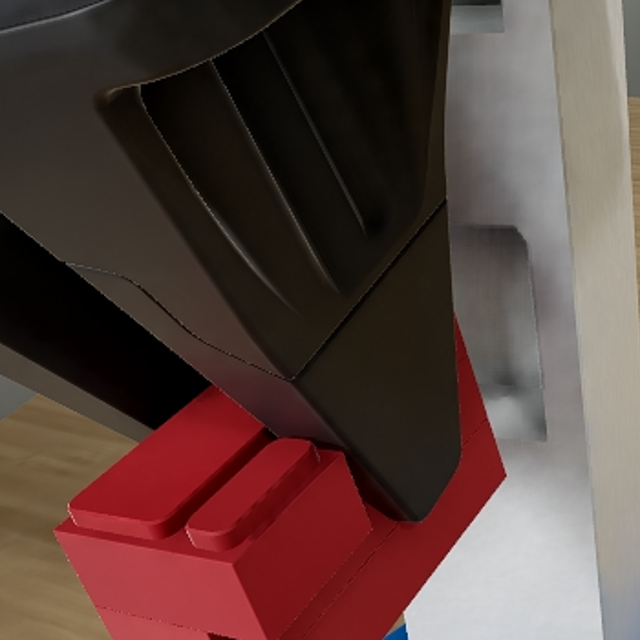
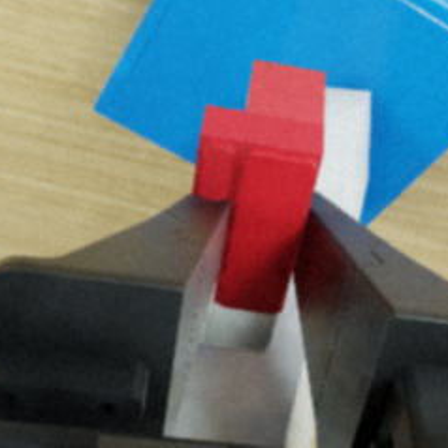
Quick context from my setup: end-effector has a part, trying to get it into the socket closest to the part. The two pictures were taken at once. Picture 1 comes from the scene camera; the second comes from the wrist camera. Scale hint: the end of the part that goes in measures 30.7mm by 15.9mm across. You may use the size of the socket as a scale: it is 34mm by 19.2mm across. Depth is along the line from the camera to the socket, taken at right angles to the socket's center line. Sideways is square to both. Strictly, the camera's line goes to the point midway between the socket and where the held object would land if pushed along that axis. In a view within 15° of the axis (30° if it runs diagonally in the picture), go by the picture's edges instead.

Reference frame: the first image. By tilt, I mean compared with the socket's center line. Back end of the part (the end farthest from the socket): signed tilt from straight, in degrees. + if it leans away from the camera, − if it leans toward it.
8°

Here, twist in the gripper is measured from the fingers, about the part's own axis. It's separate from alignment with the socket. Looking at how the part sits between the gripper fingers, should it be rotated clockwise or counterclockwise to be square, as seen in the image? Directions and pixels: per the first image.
Counterclockwise

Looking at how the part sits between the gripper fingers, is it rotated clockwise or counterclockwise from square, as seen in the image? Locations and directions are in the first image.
Clockwise

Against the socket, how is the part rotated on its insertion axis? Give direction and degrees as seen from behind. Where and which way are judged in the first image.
Anticlockwise 9°

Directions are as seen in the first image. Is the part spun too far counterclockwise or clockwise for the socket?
Counterclockwise

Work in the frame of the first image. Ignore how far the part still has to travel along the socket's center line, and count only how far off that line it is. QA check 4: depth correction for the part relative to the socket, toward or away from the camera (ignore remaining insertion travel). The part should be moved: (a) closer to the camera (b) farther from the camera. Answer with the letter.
a

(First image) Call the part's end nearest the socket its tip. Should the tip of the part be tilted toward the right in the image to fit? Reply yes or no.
no

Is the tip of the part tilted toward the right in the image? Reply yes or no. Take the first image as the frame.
yes

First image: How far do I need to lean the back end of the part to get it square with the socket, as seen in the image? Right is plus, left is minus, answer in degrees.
9°

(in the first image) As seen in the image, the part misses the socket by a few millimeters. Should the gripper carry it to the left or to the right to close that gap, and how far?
To the right, 2.2 mm
